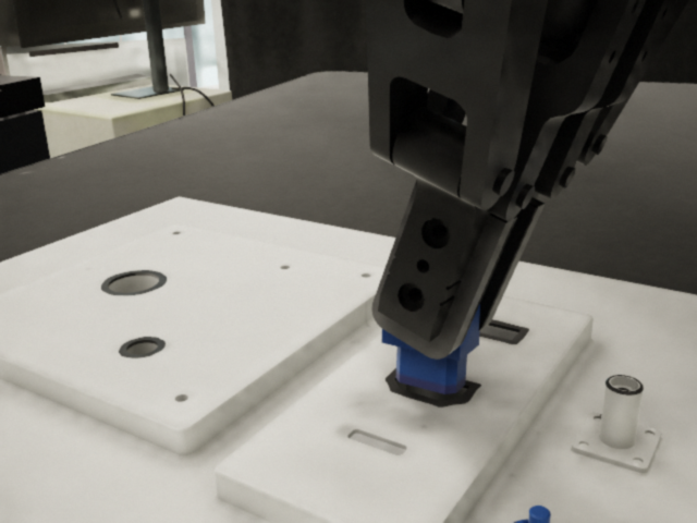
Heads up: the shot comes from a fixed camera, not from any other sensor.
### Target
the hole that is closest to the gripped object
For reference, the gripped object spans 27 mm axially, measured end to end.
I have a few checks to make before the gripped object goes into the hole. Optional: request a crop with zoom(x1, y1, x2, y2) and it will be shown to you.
zoom(360, 340, 490, 470)
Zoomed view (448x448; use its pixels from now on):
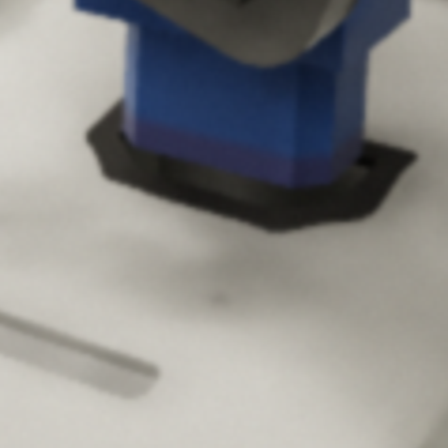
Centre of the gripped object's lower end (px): (235, 147)
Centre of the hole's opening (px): (232, 157)
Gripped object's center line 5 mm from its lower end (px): (237, 83)
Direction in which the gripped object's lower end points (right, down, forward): [0.00, 0.96, 0.27]
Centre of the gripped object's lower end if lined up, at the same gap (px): (233, 125)
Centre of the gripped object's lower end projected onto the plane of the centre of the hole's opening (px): (234, 179)
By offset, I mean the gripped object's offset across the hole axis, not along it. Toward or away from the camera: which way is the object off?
Toward the camera
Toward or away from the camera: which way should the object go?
Away from the camera
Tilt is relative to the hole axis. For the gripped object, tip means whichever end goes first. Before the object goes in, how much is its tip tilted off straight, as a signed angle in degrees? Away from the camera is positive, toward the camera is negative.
-7°
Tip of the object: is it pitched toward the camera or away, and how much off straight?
Toward, 7°
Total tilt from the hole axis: 7 degrees
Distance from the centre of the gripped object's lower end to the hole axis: 3.1 mm
